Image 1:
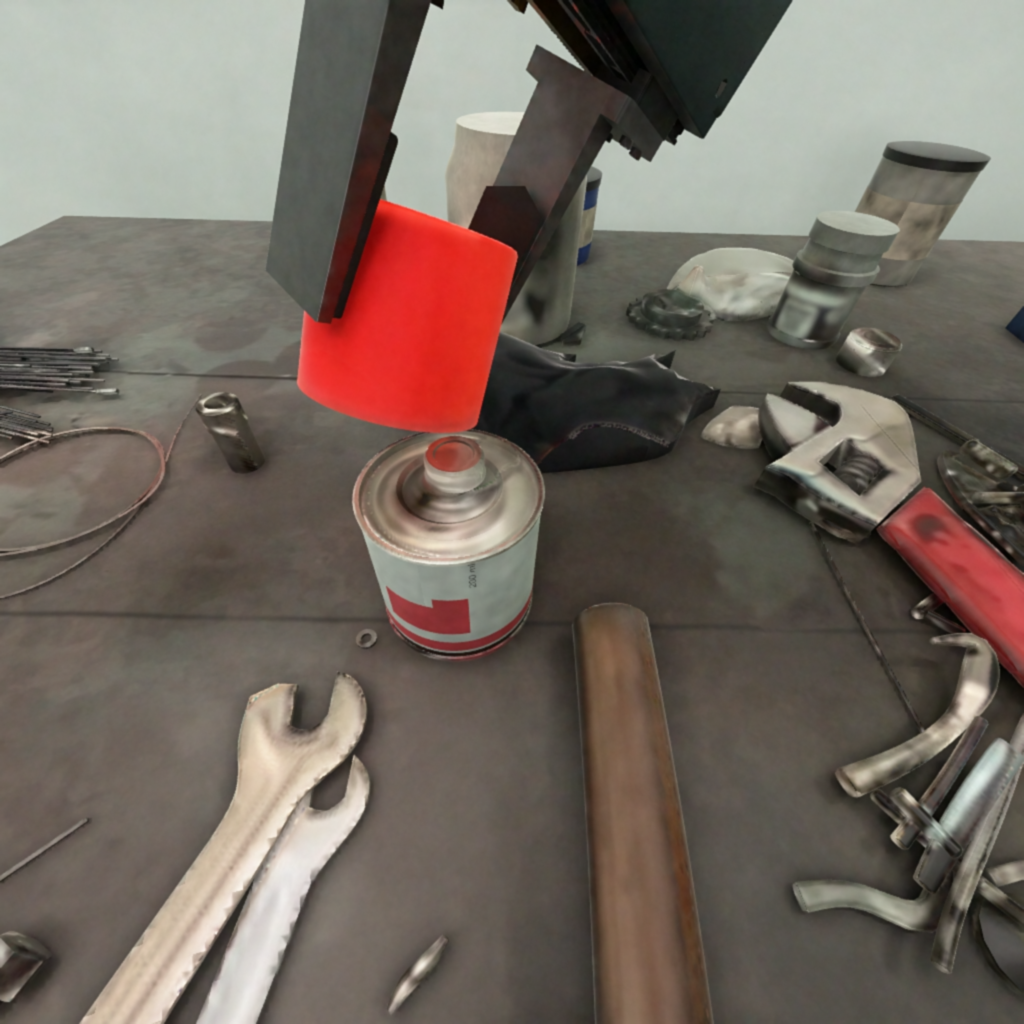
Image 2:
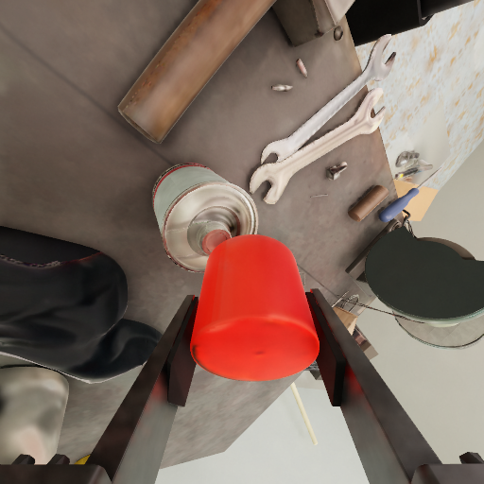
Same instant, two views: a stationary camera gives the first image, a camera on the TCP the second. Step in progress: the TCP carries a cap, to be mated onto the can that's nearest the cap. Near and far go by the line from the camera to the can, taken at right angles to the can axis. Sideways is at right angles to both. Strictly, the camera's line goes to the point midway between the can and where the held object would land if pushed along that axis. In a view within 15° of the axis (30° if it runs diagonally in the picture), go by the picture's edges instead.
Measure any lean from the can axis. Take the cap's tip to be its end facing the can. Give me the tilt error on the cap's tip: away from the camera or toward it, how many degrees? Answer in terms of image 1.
Toward the camera, 19°
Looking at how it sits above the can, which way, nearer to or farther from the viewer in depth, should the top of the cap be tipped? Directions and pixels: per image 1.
Toward the viewer
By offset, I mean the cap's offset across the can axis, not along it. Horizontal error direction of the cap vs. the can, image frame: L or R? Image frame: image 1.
L
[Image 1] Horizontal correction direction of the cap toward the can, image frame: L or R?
R
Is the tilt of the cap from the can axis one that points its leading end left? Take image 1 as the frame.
yes
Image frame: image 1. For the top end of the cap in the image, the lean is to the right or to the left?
right
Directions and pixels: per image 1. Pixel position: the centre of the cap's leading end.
(392, 398)
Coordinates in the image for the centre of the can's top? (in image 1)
(453, 453)
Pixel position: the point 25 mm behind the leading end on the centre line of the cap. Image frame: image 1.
(406, 318)
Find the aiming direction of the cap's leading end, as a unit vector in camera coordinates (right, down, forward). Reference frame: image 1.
[-0.28, 0.86, 0.42]
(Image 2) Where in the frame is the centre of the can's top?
(216, 242)
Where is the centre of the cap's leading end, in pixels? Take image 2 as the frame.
(251, 271)
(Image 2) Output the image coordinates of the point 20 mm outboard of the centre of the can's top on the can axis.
(228, 258)
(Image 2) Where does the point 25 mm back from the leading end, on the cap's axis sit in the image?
(252, 304)
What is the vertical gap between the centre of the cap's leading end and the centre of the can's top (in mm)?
23.4
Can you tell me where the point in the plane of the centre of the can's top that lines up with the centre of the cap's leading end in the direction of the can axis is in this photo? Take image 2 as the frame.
(236, 253)
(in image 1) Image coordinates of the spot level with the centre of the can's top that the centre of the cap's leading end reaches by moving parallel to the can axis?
(402, 454)
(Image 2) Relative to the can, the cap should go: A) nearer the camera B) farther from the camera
A
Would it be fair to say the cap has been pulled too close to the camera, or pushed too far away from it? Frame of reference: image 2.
pushed
